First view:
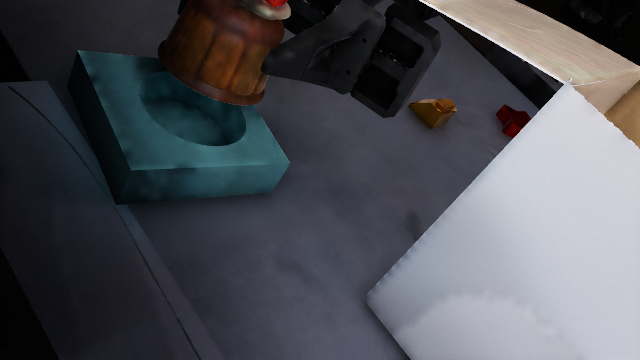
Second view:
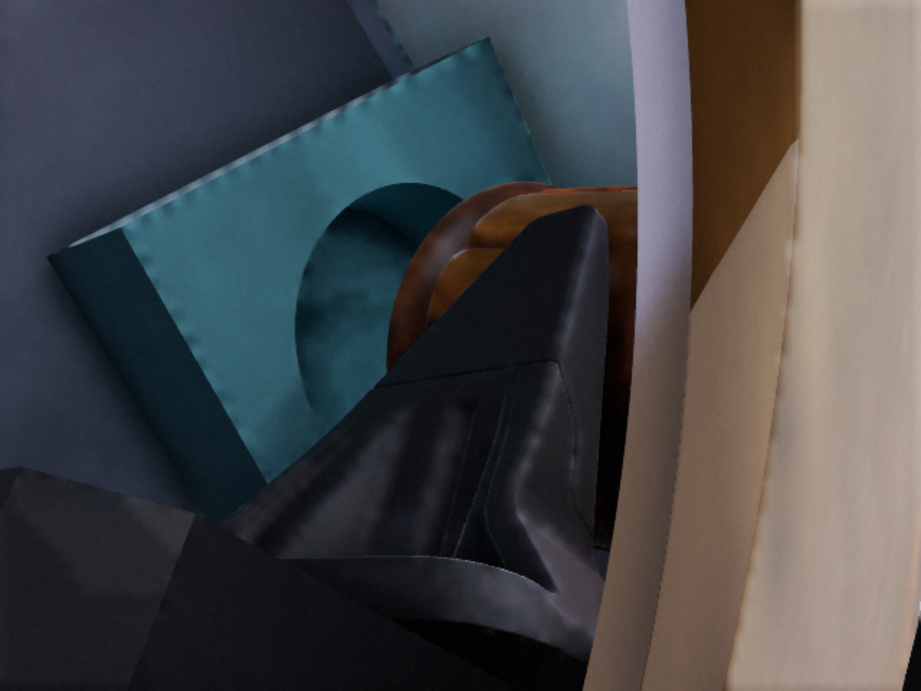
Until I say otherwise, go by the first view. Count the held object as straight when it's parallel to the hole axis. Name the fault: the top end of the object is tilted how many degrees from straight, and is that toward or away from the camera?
8 degrees away from the camera
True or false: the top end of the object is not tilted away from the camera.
False
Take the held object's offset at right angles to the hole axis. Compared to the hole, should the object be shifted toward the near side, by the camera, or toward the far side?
Toward the near side, 5 mm.
